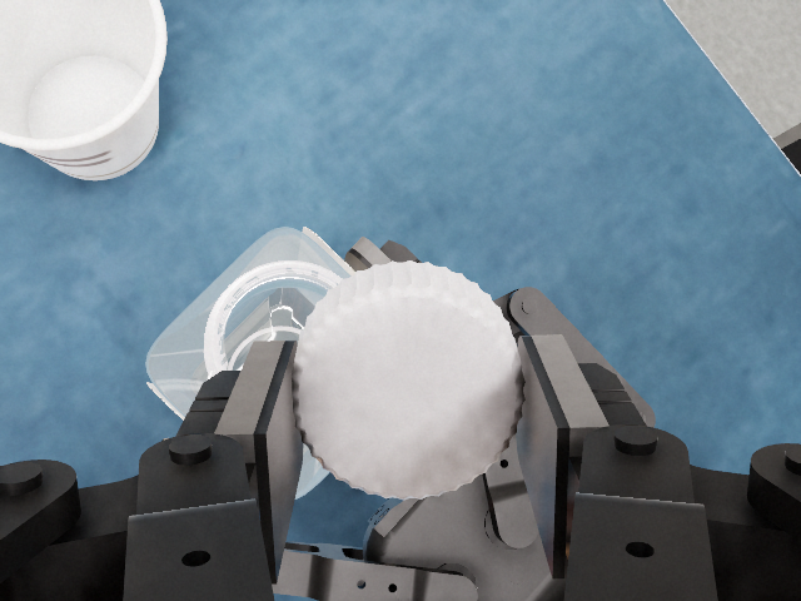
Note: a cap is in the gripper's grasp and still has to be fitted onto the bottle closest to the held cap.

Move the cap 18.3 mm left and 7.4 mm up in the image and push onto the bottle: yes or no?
No. Tilt the cap's tail end 6.2 degrees right and 26.2 degrees up in the image, pivoting on its lower end. Then make that move, and push it straight on.
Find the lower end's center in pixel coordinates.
(406, 364)
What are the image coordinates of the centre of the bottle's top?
(291, 339)
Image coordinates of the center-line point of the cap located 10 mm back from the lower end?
(407, 389)
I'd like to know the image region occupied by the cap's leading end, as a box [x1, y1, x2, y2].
[295, 259, 515, 462]
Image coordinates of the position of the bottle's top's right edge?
(366, 340)
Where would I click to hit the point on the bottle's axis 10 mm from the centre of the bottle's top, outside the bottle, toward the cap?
(292, 334)
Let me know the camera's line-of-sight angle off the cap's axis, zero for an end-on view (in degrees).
22.7 degrees
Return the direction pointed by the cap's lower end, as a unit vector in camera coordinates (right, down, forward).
[-0.01, -0.32, 0.95]
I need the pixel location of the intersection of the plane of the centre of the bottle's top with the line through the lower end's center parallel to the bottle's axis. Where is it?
(380, 376)
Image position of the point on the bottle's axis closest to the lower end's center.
(296, 319)
